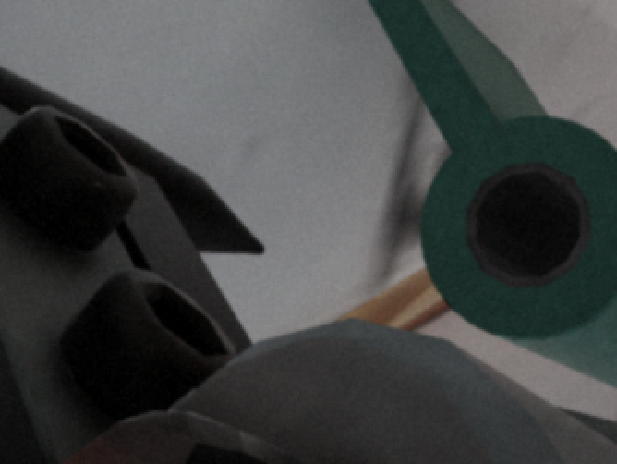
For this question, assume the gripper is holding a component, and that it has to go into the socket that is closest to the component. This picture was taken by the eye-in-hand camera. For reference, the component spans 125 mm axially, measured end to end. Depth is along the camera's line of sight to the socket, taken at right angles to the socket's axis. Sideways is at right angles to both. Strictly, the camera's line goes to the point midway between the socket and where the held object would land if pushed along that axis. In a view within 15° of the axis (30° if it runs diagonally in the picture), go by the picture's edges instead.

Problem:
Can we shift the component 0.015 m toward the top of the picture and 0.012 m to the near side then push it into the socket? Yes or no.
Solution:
No. Tilt the component's back end 8° to the near side, pivoting on its leading end. Then make that move, and guide it straight in.
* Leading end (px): (260, 249)
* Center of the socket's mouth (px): (526, 224)
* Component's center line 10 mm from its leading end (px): (200, 221)
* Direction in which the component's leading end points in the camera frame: [0.60, 0.35, 0.72]
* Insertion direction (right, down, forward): [0.50, 0.29, 0.82]
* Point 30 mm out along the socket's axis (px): (430, 158)
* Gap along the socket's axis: 0.029 m
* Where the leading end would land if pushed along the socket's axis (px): (377, 298)
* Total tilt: 8°
